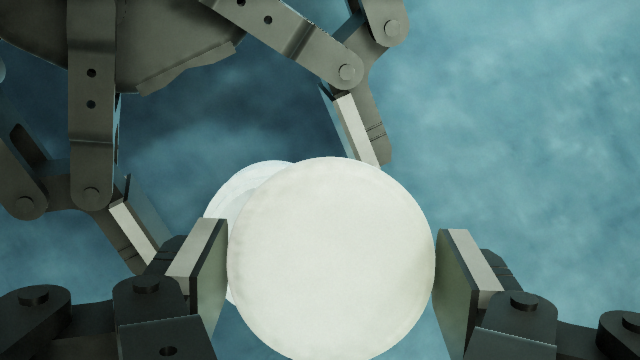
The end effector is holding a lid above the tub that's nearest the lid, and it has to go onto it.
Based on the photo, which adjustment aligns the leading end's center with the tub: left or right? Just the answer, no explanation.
left
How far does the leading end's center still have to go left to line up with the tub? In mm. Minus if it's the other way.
+14.9
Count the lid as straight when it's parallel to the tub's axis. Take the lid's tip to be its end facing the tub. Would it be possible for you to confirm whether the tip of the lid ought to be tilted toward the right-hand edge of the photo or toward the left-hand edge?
It ought to be tilted toward the left-hand edge.
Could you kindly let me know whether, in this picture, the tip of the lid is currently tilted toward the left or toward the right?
The tip is tilted toward the right.
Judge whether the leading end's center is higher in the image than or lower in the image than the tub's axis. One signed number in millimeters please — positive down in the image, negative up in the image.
-2.0
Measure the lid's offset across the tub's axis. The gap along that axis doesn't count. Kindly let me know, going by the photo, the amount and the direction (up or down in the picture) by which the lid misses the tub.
Up, 2.0 mm
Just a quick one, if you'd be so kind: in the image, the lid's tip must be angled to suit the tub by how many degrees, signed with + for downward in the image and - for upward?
-4°
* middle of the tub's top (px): (275,248)
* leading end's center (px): (330,256)
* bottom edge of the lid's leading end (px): (330,355)
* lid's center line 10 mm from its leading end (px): (331,263)
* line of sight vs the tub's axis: 13°
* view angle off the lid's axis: 10°
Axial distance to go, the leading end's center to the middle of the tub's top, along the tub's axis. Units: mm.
Hard to tell when looking along the axis: probably 5 to 25 mm. A look from the side would help.
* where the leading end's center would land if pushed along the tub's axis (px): (323,241)
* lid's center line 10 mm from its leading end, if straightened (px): (334,265)
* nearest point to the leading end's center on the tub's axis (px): (276,265)
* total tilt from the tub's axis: 6°
